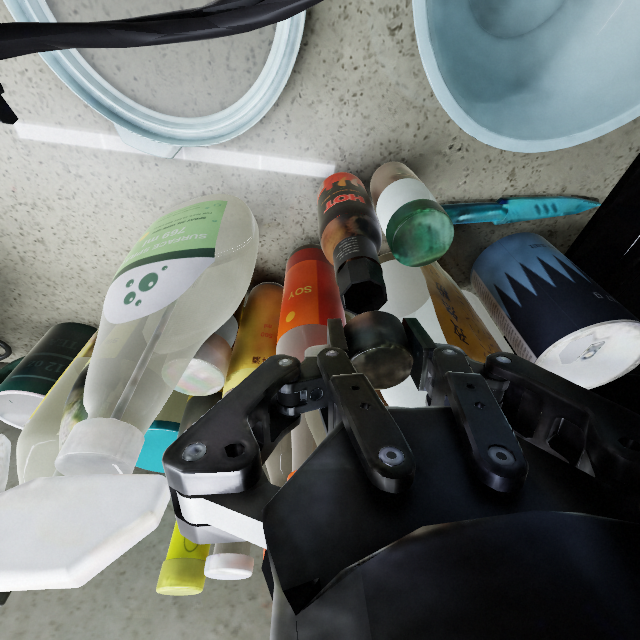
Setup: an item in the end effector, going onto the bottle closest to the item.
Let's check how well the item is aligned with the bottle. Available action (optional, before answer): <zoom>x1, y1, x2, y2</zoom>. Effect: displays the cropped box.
<zoom>310, 270, 440, 400</zoom>
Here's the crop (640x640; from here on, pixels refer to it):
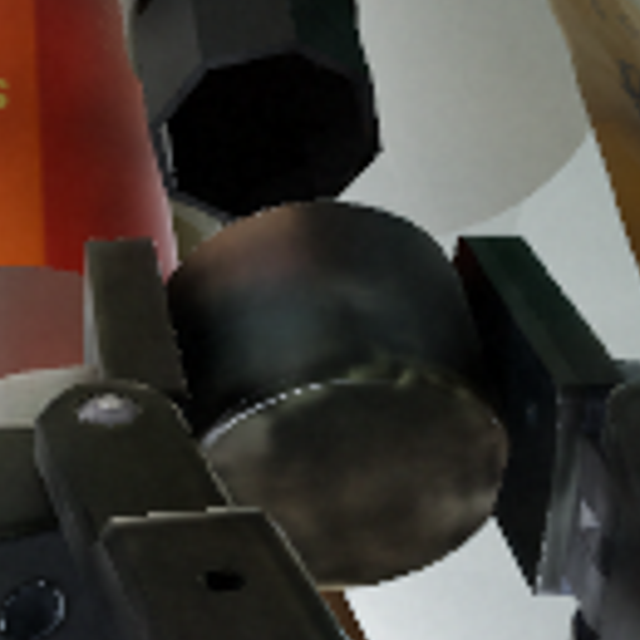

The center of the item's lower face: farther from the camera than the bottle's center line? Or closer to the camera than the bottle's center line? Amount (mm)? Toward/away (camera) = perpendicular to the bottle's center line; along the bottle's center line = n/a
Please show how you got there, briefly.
Leading end at (305, 318), bottle at (266, 138)
Gap along the axis ≈ 23.4 mm
Pushed straight on, it lands at (276, 181)
Its miss has a component of 44.4 px farther from the camera
Scale that way ≈ 6.4 px/mm
Offset = 44.4 / 6.4 = 6.9 mm
Answer: farther, 6.9 mm

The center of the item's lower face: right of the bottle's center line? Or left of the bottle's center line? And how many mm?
right, 0.1 mm
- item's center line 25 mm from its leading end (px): (342, 494)
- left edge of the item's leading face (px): (154, 348)
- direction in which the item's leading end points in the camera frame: [-0.02, -0.65, 0.76]
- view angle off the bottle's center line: 39 deg
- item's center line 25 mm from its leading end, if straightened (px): (344, 499)
